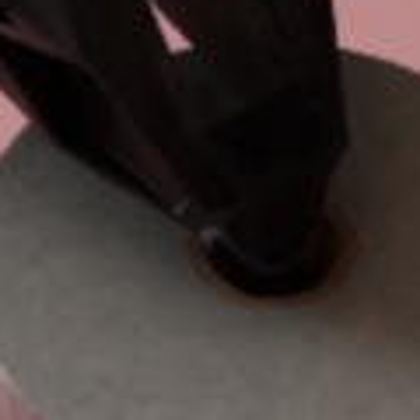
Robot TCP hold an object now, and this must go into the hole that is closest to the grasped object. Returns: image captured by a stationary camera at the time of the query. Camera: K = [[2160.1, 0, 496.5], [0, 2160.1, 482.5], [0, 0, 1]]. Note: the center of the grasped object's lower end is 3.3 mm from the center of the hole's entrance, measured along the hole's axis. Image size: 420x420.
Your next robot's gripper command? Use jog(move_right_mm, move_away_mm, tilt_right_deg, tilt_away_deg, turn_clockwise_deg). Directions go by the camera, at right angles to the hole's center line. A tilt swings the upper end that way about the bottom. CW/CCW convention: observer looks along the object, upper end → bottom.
jog(1.5, 0.8, -6, 9, 0)
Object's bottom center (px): [257, 228]
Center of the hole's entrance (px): [272, 245]
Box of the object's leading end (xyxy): [199, 180, 314, 277]
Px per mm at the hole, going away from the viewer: 7.3
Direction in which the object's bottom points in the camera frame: [-0.19, 0.46, 0.87]
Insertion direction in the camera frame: [-0.08, 0.60, 0.80]
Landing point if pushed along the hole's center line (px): [257, 251]
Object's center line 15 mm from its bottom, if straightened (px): [256, 118]
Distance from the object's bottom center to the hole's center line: 1.7 mm
